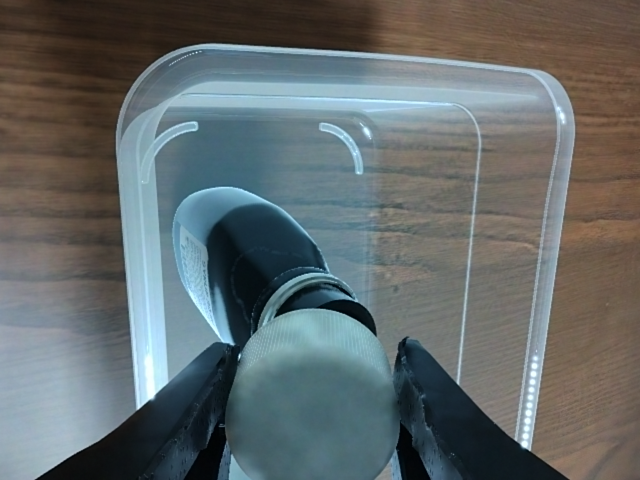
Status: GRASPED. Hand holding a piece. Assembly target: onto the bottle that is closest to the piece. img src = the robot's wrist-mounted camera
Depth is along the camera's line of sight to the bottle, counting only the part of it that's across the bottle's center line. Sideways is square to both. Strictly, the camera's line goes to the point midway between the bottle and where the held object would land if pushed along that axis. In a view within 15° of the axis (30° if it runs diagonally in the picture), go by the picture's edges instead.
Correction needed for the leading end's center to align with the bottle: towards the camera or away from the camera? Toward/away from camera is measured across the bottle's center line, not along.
Away

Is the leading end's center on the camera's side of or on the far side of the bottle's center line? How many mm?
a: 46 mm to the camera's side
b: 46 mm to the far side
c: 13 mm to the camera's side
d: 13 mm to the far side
c

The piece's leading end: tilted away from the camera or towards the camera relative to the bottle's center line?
Away

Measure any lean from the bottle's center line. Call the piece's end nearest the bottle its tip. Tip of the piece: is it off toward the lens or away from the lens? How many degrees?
Away from the lens, 20°
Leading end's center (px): [313, 380]
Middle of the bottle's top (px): [335, 348]
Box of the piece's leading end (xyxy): [236, 308, 390, 447]
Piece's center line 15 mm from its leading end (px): [312, 427]
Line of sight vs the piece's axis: 29 degrees
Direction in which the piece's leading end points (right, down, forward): [0.00, -0.23, 0.97]
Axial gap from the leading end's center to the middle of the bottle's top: 18 mm
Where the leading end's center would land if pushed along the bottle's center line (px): [277, 342]
